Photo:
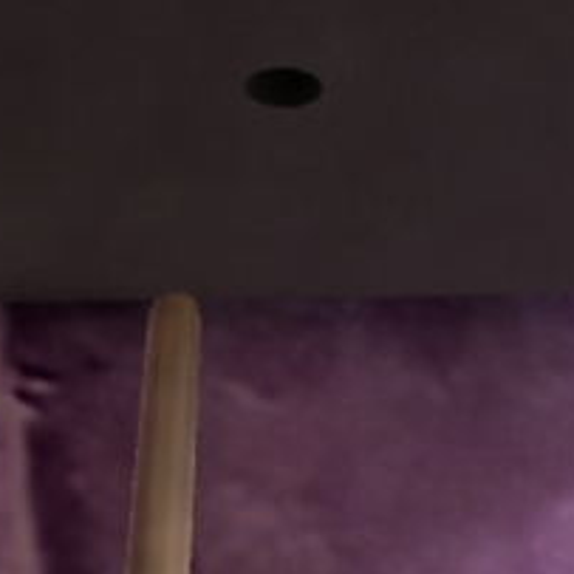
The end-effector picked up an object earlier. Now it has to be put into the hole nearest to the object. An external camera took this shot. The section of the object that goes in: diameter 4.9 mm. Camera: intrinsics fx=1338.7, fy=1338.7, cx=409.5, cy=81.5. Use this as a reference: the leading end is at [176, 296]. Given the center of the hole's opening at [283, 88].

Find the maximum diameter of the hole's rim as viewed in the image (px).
79 px

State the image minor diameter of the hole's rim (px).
39 px

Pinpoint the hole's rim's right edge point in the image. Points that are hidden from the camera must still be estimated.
[323, 89]

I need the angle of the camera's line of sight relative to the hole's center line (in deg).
59.8°

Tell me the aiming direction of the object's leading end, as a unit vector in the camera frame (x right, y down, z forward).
[-0.02, -0.86, 0.50]

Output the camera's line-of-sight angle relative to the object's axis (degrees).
69.0°

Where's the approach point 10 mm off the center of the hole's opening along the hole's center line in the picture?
[281, 185]

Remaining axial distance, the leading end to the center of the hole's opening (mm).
21.2 mm

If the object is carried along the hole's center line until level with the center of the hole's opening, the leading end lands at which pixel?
[191, 75]

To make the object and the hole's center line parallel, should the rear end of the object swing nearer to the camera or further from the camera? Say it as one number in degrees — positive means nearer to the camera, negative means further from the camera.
0.3

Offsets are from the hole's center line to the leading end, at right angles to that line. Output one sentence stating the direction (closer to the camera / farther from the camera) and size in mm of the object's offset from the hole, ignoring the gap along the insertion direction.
The object is 1.5 mm closer to the camera.

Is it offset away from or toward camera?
Toward

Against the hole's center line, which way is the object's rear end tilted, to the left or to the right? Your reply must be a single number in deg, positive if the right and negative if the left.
0.0
